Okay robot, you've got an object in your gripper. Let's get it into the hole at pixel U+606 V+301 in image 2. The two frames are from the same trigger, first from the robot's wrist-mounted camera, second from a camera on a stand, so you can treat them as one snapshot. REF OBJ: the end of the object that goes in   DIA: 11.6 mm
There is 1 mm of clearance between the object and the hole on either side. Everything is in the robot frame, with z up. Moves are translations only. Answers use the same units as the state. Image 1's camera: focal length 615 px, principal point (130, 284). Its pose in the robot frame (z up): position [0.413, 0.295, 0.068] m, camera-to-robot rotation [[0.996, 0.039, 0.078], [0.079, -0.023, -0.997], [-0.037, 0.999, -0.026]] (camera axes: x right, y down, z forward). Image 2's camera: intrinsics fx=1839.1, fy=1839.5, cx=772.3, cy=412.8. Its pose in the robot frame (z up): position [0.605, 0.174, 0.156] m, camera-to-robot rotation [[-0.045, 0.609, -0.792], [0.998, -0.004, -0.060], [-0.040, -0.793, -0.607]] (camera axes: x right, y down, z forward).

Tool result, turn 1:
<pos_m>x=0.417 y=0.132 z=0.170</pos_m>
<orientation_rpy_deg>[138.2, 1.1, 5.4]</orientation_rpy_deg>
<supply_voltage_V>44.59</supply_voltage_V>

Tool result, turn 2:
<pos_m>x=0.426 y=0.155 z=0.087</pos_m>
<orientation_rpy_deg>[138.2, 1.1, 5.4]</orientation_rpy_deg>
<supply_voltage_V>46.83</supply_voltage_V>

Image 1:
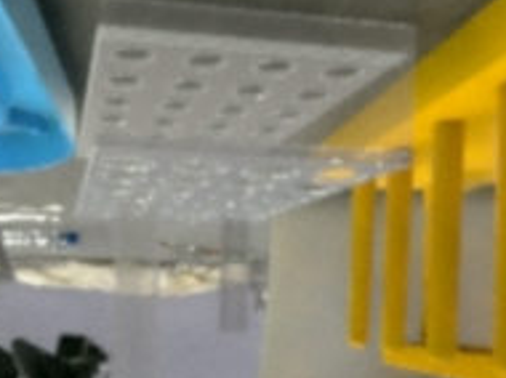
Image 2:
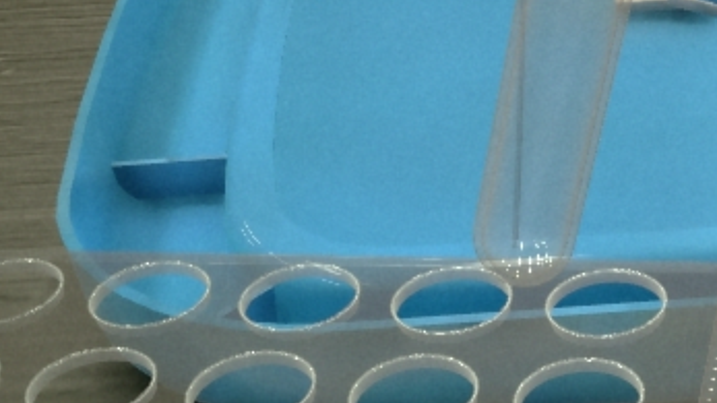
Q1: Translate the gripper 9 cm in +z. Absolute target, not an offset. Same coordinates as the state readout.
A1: x=0.426 y=0.155 z=0.177
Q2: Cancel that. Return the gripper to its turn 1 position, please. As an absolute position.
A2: x=0.417 y=0.132 z=0.170
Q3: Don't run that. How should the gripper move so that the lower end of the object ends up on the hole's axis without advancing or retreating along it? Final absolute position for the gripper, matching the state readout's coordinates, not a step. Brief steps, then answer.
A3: Now at x=0.426 y=0.155 z=0.087
Move by x=-0.004 y=0.010 z=0.000
x: 0.426 - 0.004 = 0.422
y: 0.155 + 0.010 = 0.165
z: 0.087 + 0.000 = 0.087
Final answer: x=0.422 y=0.165 z=0.087
